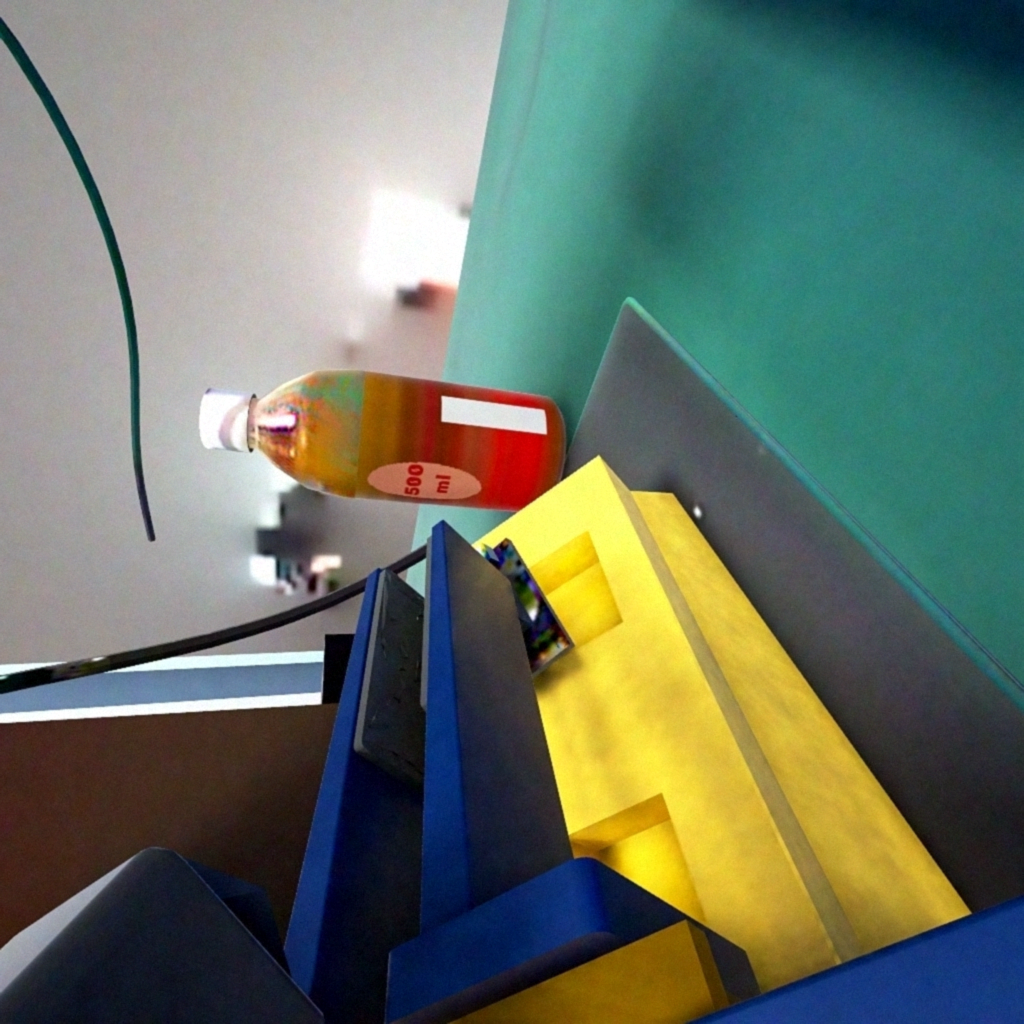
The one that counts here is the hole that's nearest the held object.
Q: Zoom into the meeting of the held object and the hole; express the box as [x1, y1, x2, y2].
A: [350, 500, 760, 910]
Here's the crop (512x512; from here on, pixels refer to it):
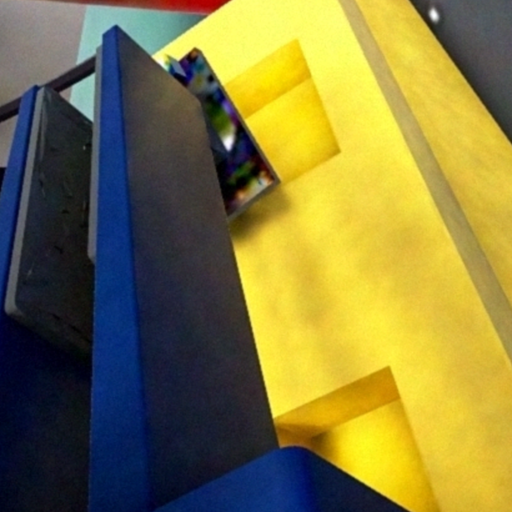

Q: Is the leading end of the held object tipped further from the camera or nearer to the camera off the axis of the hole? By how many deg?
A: 16.6° further

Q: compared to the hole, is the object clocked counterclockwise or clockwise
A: counterclockwise

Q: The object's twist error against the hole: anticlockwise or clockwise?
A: The twist error is anticlockwise.

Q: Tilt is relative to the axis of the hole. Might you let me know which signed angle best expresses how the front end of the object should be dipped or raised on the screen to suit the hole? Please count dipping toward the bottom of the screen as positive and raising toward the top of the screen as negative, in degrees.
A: +7.9°

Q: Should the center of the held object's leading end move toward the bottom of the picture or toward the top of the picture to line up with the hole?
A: Up

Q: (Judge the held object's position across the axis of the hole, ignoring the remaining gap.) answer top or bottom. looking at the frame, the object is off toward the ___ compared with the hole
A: bottom
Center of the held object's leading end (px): [176, 162]
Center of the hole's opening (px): [253, 128]
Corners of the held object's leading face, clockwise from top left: [89, 145], [201, 50], [281, 182], [149, 284]
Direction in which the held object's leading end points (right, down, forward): [0.51, 0.33, 0.79]
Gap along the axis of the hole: 18 mm
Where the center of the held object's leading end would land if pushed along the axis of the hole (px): [222, 192]
